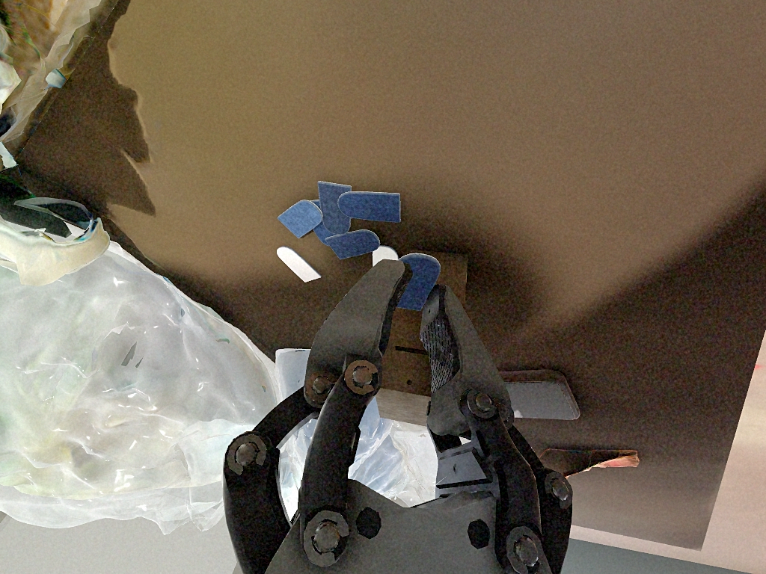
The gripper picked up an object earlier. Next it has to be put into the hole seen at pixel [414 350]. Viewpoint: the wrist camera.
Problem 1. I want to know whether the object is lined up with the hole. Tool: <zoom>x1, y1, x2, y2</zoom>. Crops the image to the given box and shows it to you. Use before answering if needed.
<zoom>320, 210, 490, 380</zoom>
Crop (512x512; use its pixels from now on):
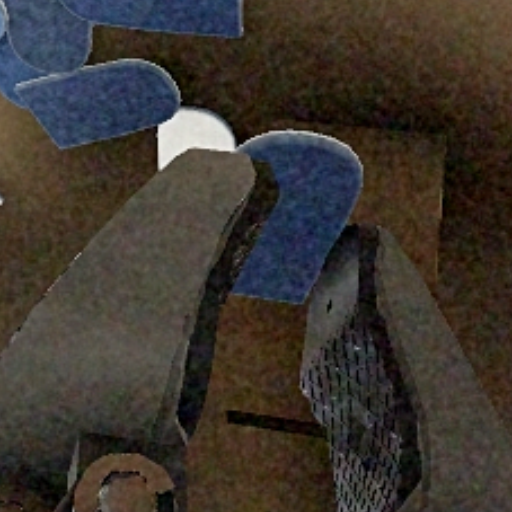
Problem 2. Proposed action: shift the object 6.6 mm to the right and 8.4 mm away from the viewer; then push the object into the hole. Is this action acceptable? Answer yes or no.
No. That move goes the wrong way. Swing the object's rear end 15.1 degrees to the left and 5.8 degrees away from the viewer, pivoting on its leading end. Twist it 9.0 degrees clockwise, as seen from its rear end. Move the object 6.6 mm to the right and 8.4 mm toward the viewer. Then guide it straight in.
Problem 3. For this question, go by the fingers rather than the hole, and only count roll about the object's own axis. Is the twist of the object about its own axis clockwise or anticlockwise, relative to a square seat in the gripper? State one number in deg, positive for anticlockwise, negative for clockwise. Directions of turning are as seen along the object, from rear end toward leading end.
1.4
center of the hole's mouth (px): (285, 425)
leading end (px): (240, 290)
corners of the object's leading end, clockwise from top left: (177, 275), (302, 295), (302, 305), (176, 286)
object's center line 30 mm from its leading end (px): (296, 171)
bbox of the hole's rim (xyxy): [223, 409, 347, 441]
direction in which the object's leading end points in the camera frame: [-0.19, 0.55, 0.81]
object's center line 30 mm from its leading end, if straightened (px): (233, 150)
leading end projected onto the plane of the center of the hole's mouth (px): (244, 381)
